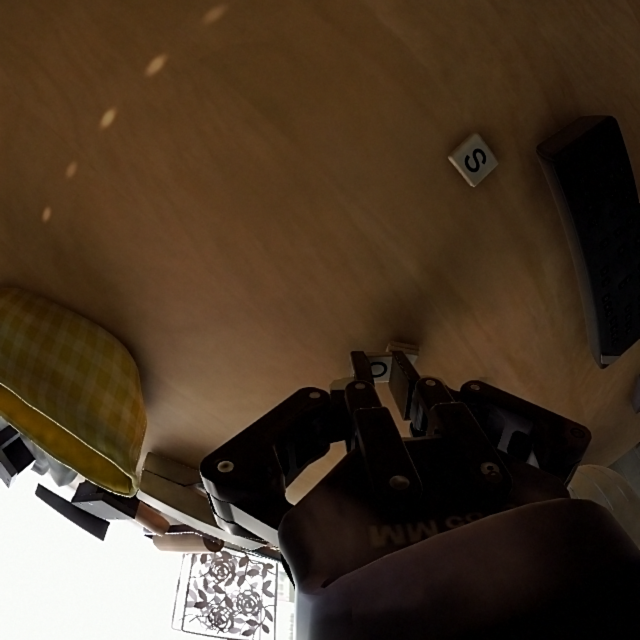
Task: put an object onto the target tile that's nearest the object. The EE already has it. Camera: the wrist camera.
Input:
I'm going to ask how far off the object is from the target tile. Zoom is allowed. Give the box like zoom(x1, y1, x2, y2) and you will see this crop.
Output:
zoom(320, 290, 460, 430)
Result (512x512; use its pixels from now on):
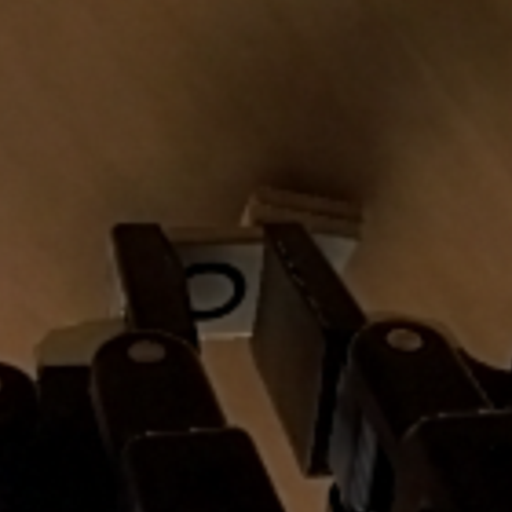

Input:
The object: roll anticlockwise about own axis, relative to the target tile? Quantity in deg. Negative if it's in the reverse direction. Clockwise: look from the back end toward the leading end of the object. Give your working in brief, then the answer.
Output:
Across its leading end, its midline runs from [140, 276] to [263, 273]
Matched to the target tile, that would run from [143, 263] to [259, 285]
So it's rolled about 14° anticlockwise
So: 14

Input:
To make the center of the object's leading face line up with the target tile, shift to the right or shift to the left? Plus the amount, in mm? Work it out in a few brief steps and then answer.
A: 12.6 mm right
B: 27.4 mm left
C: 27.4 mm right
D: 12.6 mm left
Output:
Leading end at [202, 275], target tile at [288, 273]
Gap along the axis ≈ 2.7 mm
Pushed straight on, it lands at [199, 263]
Its miss has a component of 82.4 px to the left
Scale that way ≈ 6.56 px/mm
Offset = 82.4 / 6.56 = 12.6 mm
So: A

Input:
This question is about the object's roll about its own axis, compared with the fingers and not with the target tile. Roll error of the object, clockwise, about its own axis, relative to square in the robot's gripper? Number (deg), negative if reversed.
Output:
1

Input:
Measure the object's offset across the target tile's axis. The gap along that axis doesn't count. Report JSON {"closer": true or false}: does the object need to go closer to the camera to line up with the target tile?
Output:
{"closer": false}

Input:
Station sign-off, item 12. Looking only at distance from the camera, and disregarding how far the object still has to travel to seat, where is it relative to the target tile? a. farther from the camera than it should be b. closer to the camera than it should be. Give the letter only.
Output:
b

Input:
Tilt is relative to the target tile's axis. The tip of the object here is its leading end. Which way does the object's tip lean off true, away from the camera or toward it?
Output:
Away

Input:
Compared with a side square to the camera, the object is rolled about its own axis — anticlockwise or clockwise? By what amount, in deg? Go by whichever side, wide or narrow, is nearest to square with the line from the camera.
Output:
clockwise, 18°
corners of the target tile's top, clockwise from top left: [255, 216], [366, 237], [317, 325], [210, 308]
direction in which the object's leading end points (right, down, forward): [-0.02, -0.48, 0.88]
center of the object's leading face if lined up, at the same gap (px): [291, 285]
